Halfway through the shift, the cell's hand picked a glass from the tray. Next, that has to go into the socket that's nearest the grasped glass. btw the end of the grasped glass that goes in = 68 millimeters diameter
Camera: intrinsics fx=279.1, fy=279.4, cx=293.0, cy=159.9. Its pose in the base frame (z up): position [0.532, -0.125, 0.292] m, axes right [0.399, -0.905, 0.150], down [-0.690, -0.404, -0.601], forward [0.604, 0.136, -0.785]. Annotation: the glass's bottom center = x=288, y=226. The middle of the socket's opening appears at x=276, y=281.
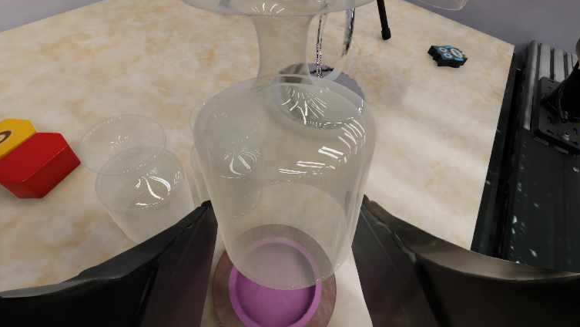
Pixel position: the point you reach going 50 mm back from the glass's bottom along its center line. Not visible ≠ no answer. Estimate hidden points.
x=286, y=154

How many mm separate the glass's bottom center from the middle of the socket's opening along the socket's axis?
Hard to tell when looking along the axis: about 100 to 128 mm. A side view would help.

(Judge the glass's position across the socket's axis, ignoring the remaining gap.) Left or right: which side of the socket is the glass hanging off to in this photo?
left

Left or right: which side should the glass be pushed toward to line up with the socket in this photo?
right

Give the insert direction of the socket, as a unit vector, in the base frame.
[0.00, 0.00, -1.00]

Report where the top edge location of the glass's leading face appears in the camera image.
x=289, y=180

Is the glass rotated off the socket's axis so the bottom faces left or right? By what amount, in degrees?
Right, 9°

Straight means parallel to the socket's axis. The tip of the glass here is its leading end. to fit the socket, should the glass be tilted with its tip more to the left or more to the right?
left

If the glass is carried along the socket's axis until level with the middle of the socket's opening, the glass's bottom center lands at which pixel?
x=270, y=281

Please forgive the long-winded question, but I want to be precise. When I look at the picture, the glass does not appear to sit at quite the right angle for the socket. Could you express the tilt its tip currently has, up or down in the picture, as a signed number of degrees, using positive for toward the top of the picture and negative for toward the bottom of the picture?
-11°

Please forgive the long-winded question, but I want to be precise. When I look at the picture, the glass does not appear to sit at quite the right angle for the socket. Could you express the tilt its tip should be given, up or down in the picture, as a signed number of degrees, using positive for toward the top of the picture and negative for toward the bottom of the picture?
+11°

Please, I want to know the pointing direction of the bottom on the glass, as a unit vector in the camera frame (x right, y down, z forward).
[0.01, 0.75, 0.66]

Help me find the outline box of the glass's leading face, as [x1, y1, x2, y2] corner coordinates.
[224, 181, 353, 289]

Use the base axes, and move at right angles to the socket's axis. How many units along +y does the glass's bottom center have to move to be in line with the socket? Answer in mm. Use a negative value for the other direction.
-4.5
